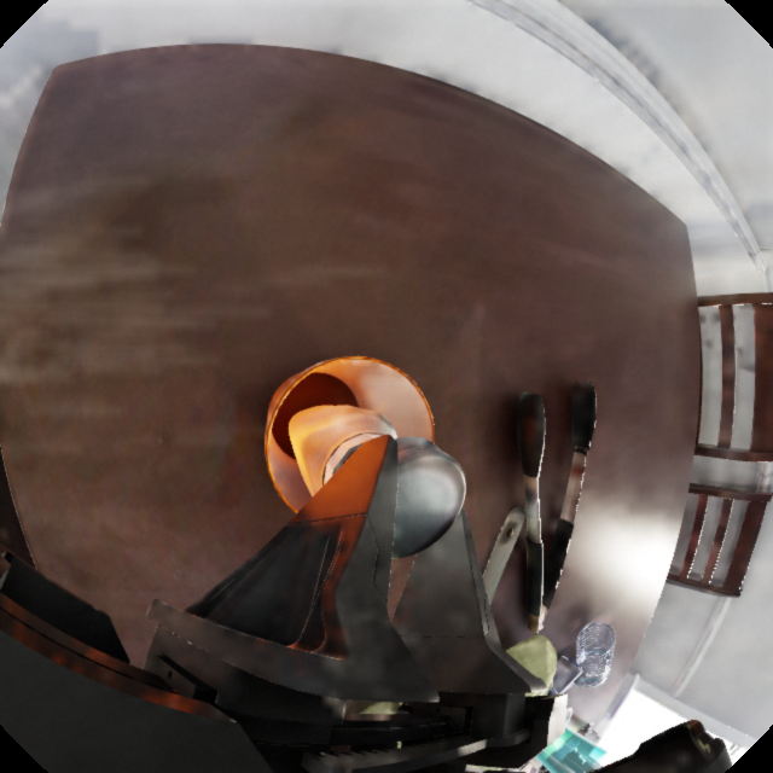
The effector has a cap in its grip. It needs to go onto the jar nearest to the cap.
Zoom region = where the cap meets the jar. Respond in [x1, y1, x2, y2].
[290, 390, 500, 600]
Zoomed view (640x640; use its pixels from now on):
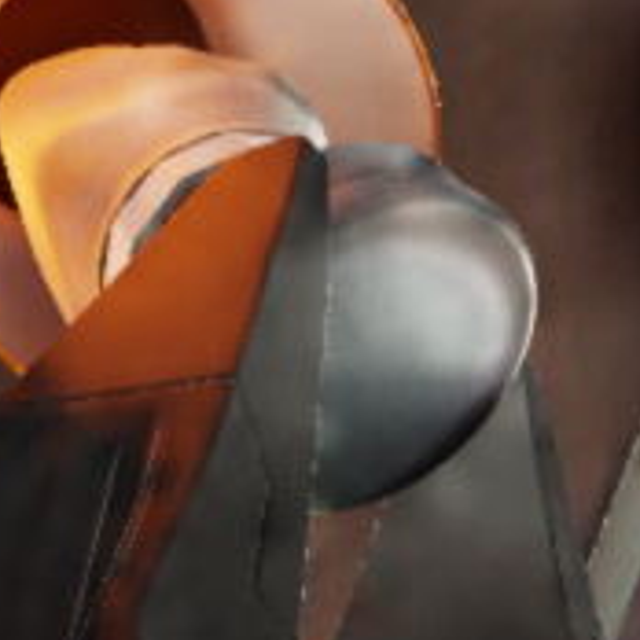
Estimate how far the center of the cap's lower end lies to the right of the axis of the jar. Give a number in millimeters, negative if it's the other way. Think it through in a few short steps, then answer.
Leading end at [326, 308], jar at [263, 289]
Gap along the axis ≈ 10.4 mm
Pushed straight on, it lands at [290, 281]
Its miss has a component of 27.6 px to the right
Scale that way ≈ 7.62 px/mm
Offset = 27.6 / 7.62 = 3.6 mm
Answer: +3.6
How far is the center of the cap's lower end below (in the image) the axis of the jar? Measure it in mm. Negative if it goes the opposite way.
-0.6
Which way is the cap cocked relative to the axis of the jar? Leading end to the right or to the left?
Left
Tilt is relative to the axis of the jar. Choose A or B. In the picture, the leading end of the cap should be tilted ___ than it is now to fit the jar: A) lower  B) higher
A
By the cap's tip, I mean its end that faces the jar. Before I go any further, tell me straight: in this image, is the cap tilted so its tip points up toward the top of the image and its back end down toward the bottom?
Yes
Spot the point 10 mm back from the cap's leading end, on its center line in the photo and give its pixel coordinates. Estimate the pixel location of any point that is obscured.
[370, 353]
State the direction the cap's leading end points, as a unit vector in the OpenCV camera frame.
[-0.45, -0.26, 0.85]
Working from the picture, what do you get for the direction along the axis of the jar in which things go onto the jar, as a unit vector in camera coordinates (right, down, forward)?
[-0.40, -0.07, 0.91]
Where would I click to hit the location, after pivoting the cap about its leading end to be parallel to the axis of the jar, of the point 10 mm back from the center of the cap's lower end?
[367, 338]
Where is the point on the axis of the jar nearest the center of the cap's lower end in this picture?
[297, 317]
